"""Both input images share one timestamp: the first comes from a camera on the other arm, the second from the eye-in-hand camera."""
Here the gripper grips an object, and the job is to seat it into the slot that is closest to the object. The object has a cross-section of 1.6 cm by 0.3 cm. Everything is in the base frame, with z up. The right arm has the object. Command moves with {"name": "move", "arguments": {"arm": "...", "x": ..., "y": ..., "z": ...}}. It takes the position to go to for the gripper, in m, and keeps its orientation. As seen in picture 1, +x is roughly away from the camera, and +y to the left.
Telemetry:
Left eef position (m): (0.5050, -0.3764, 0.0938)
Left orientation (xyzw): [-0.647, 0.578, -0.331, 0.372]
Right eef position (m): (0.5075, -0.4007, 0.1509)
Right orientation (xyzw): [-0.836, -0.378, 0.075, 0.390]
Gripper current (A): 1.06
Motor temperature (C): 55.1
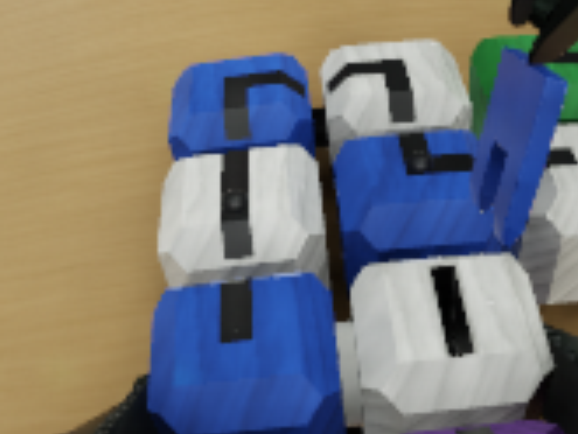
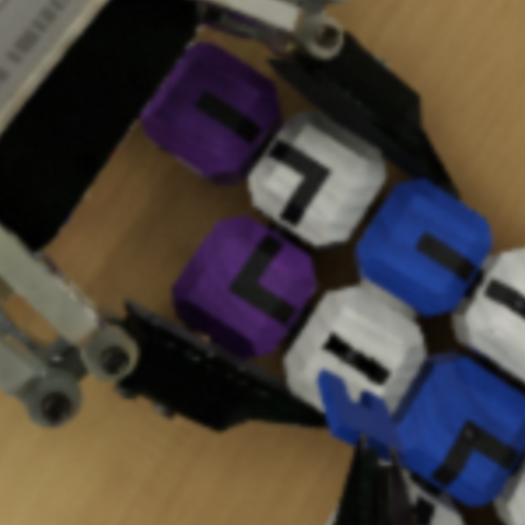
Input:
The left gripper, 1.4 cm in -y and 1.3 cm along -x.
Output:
{"name": "move", "arguments": {"arm": "left", "x": 0.4920, "y": -0.3904, "z": 0.0938}}
